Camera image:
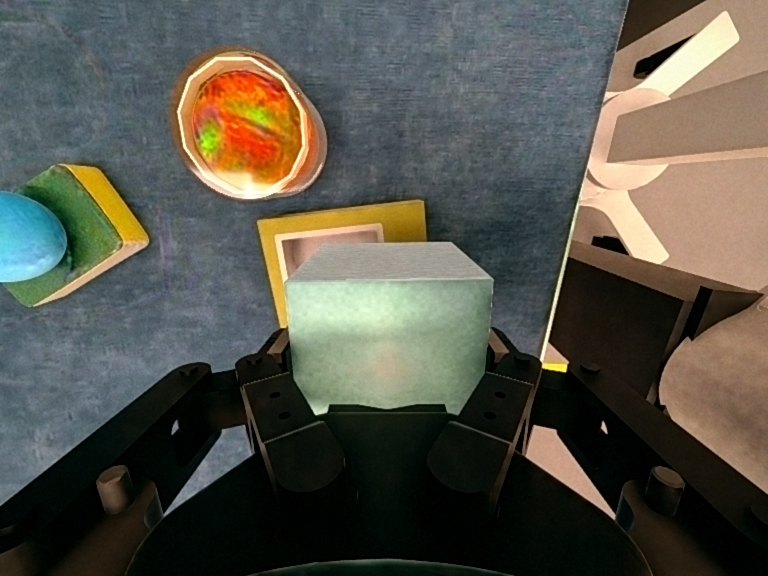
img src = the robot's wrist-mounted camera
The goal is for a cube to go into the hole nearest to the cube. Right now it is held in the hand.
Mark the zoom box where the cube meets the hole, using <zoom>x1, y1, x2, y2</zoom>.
<zoom>200, 110, 580, 490</zoom>
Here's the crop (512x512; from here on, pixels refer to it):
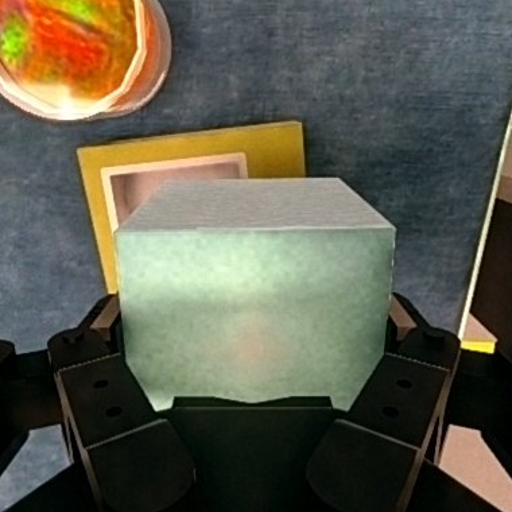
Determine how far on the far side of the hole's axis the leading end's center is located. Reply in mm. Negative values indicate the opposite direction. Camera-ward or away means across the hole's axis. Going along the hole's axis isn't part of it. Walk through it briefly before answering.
Leading end at [251, 262], hole at [182, 232]
Gap along the axis ≈ 68.2 mm
Pushed straight in, it lands at [250, 221]
Its miss has a component of 27.4 px to the near side
Scale that way ≈ 1.67 px/mm
Offset = 27.4 / 1.67 = 16.4 mm
Answer: -16.4
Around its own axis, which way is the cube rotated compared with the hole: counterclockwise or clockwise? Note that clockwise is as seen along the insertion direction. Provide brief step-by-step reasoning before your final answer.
Across its leading end, its midline runs from [167, 263] to [335, 261]
Matched to the hole, that would run from [168, 271] to [335, 254]
So it's rolled about 5° clockwise
Answer: clockwise
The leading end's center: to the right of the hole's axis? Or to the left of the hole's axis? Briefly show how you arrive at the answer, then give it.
Leading end at [251, 262], hole at [182, 232]
Gap along the axis ≈ 68.2 mm
Pushed straight in, it lands at [250, 221]
Its miss has a component of 63.1 px right
Scale that way ≈ 1.75 px/mm
Offset = 63.1 / 1.75 = 36.1 mm
Answer: right
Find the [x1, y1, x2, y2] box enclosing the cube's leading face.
[161, 177, 339, 339]
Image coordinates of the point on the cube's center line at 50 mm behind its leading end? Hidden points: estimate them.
[251, 317]
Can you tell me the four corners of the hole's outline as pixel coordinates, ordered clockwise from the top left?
[107, 175], [238, 160], [252, 284], [132, 296]
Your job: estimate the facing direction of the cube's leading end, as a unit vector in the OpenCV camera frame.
[0.01, -0.29, 0.96]
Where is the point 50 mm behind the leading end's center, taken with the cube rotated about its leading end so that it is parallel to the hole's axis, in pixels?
[252, 318]
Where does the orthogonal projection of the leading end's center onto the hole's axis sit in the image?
[160, 276]
